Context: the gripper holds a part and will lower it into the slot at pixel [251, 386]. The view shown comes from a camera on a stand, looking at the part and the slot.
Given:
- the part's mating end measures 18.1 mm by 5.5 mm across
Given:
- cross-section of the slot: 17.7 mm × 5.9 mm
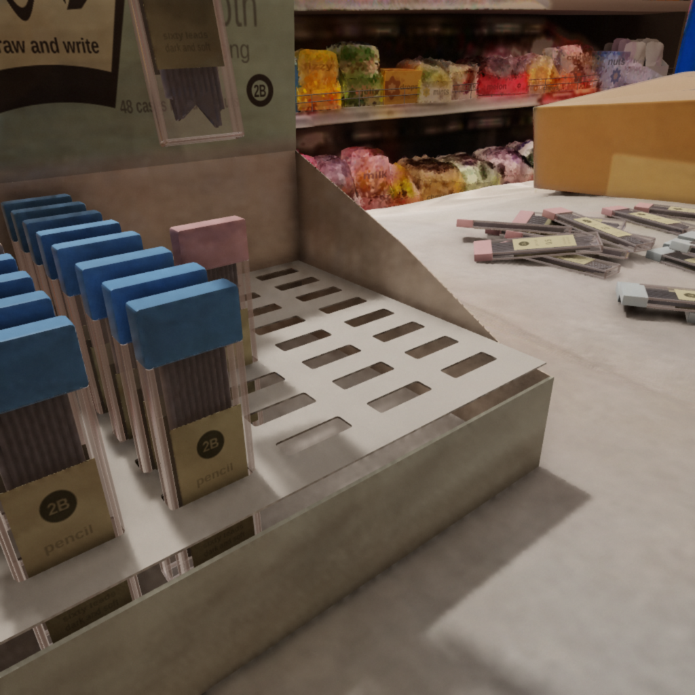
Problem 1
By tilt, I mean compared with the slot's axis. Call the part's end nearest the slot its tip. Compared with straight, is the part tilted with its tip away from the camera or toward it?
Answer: It's tilted with its tip toward the camera.

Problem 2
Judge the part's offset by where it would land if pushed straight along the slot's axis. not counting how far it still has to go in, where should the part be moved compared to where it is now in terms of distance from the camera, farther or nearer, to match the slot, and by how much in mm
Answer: nearer, 6 mm

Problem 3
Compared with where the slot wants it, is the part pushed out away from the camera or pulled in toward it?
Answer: Pushed out

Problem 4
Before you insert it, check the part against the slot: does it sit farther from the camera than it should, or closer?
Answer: Farther

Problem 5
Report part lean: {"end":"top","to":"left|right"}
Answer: {"end":"top","to":"left"}

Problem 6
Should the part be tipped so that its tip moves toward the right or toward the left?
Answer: Its tip should move toward the left.

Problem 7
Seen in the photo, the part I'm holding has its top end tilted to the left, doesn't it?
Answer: Yes

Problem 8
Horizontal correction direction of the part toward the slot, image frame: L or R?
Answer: R

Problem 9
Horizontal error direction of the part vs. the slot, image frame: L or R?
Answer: L

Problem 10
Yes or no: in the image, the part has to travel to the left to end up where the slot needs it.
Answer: No
